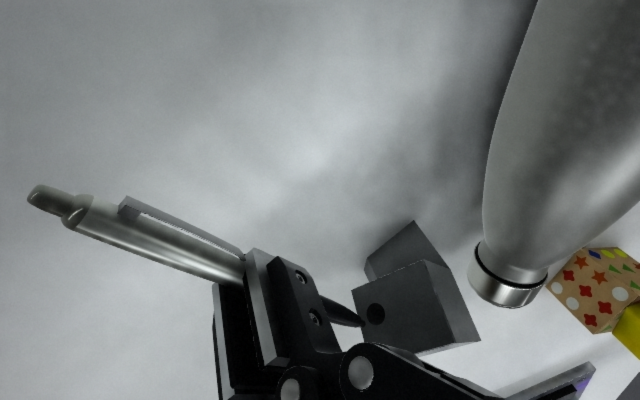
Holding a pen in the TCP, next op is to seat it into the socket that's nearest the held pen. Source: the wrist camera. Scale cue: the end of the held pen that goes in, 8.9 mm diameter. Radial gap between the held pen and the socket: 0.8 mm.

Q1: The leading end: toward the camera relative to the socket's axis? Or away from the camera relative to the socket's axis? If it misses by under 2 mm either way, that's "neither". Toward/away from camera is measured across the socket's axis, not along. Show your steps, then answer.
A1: Leading end at [363, 324], socket at [375, 314]
Gap along the axis ≈ 3.5 mm
Pushed straight in, it lands at [366, 324]
Its miss has a component of 9.0 px away from the camera
Scale that way ≈ 1.75 px/mm
Offset = 9.0 / 1.75 = 5.1 mm
=> Away
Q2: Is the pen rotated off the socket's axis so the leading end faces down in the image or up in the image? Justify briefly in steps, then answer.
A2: Leading end at [363, 324]
50 mm back along its center line: [298, 297]
If it were straight, that would be at [291, 322]
The difference has a component of 25.0 px up in the image
At about 2.78 px/mm, that's 25.0 / 2.78 = 9.0 mm
Its rear end leans asin(9.0 / 50) = 10° that way, so its leading end points down in the image
=> Down
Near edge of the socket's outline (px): [385, 314]
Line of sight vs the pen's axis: 31 degrees
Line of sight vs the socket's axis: 30 degrees
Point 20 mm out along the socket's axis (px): [352, 312]
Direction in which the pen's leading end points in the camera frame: [0.59, 0.46, 0.66]
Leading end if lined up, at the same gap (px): [371, 313]
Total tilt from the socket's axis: 11 degrees
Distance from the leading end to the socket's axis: 7.0 mm
